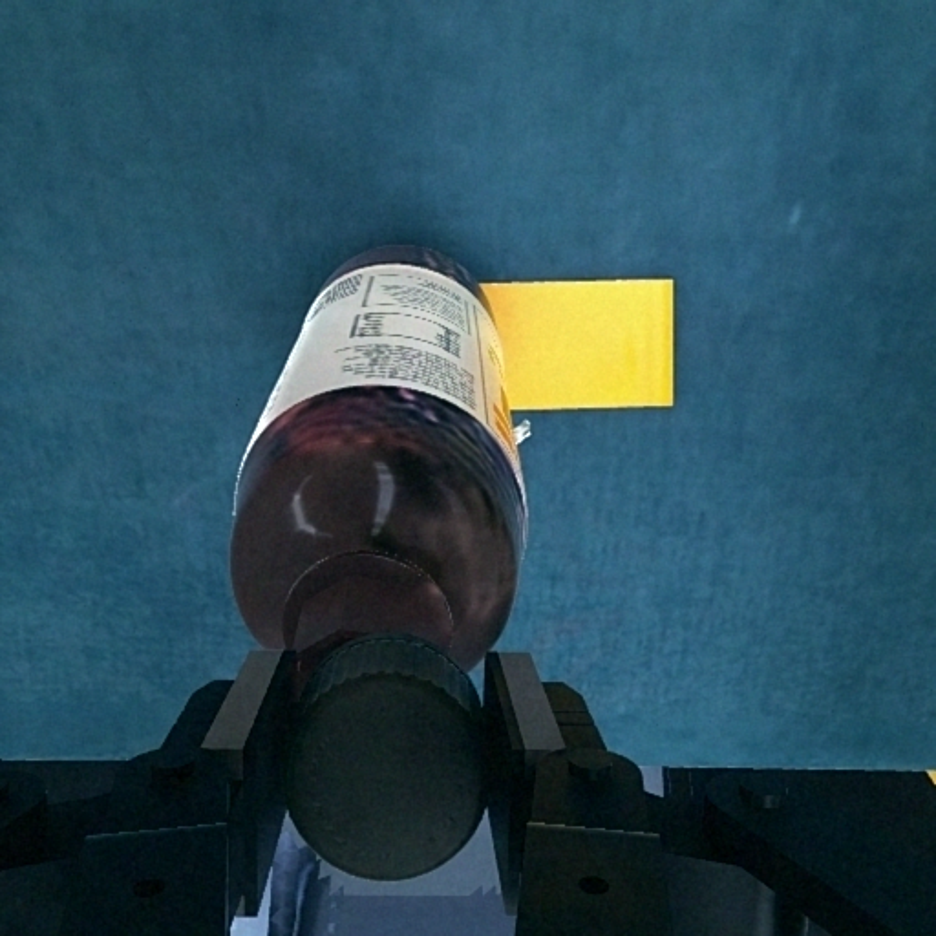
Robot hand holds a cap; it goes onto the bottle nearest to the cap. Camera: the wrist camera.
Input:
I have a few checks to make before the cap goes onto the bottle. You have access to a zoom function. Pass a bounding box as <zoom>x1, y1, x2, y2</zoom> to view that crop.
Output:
<zoom>170, 520, 540, 890</zoom>
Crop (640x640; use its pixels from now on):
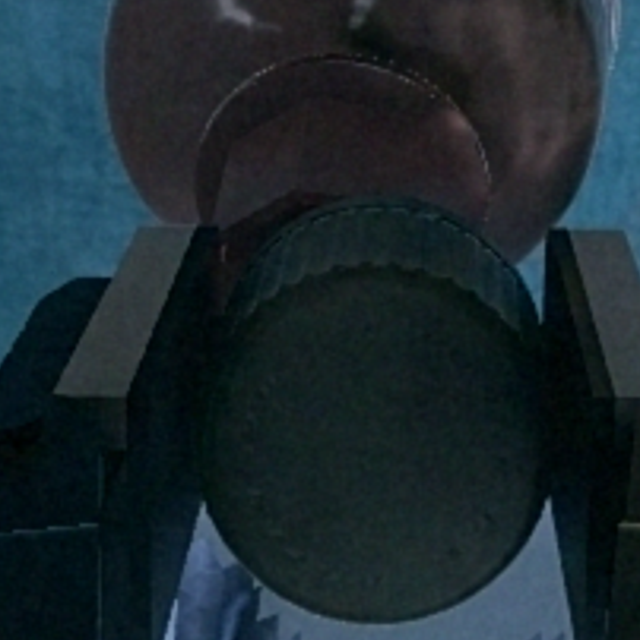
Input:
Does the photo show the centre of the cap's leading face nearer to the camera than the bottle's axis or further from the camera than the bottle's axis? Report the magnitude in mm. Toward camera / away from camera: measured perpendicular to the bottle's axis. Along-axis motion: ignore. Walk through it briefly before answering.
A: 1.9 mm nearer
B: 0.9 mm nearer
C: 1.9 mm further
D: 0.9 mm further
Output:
Leading end at [382, 360], bottle at [326, 302]
Gap along the axis ≈ 5.4 mm
Pushed straight on, it lands at [384, 322]
Its miss has a component of 16.6 px further from the camera
Scale that way ≈ 8.7 px/mm
Offset = 16.6 / 8.7 = 1.9 mm
Answer: C
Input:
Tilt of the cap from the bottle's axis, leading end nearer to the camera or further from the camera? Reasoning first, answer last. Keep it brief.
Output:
If it were straight, the cap would be seen about 40° from end-on
It's seen about 21° from end-on
Its tail end leans 40 - 21 = 19° nearer to the camera, so its leading end points further from the camera
Answer: Further
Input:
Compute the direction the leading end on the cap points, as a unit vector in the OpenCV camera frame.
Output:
[-0.05, -0.11, 0.99]
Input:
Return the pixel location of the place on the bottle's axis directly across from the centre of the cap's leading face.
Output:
[322, 339]
